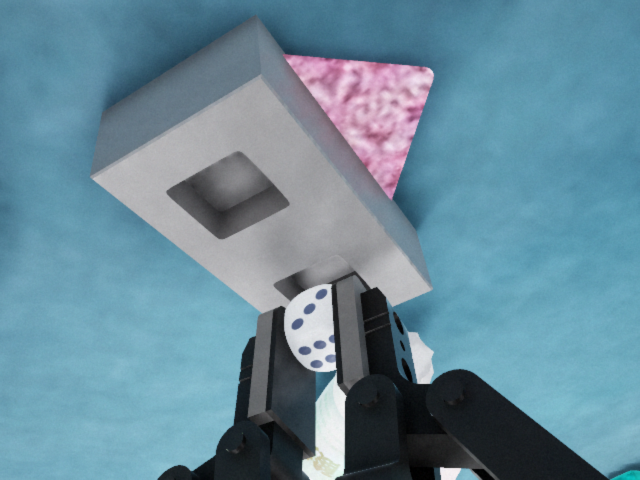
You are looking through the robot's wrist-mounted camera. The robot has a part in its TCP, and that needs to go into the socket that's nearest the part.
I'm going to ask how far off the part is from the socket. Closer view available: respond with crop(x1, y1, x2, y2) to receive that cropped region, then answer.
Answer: crop(230, 200, 430, 400)
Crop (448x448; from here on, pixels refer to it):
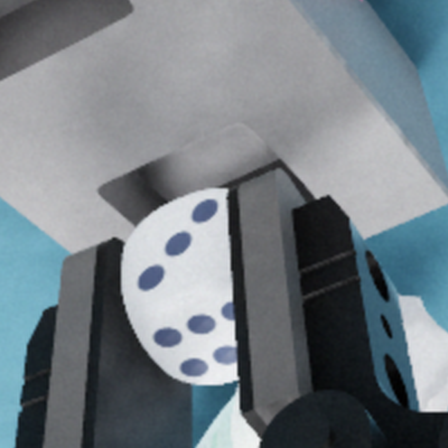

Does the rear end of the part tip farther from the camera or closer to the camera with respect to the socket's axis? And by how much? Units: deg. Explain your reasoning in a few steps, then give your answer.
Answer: If it were straight, the part would be seen about 55° from end-on
It's seen about 44° from end-on
Its rear end leans 55 - 44 = 11° closer to the camera, so its leading end points farther from the camera
Answer: Closer, 11°

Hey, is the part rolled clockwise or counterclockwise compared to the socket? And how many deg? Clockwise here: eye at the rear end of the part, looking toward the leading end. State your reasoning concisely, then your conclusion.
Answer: Across its leading end, its midline runs from (151, 261) to (268, 211)
Matched to the socket, that would run from (153, 263) to (267, 209)
So it's rolled about 2° clockwise
Answer: Clockwise, 2°

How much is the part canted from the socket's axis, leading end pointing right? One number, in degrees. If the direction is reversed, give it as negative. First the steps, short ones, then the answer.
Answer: Leading end at (209, 236)
10 mm back along its center line: (213, 292)
If it were straight, that would be at (218, 300)
The difference has a component of 4.2 px left
At about 7.9 px/mm, that's 4.2 / 7.9 = 0.5 mm
Its rear end leans asin(0.5 / 10) = 3° that way, so its leading end points right
Answer: 3

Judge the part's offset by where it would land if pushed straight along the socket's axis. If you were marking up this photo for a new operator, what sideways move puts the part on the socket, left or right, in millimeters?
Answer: Right, 0.9 mm

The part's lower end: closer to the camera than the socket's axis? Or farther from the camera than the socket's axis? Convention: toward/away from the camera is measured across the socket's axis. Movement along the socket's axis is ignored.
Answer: Closer

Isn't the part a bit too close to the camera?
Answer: Yes

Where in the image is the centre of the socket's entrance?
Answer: (210, 196)

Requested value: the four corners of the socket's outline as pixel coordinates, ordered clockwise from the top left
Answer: (91, 189), (242, 118), (323, 204), (180, 266)

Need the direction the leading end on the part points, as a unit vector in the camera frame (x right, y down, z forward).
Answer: [-0.04, -0.62, 0.79]

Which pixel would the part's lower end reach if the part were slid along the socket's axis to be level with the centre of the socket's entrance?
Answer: (201, 185)

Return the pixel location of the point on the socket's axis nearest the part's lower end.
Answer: (217, 248)
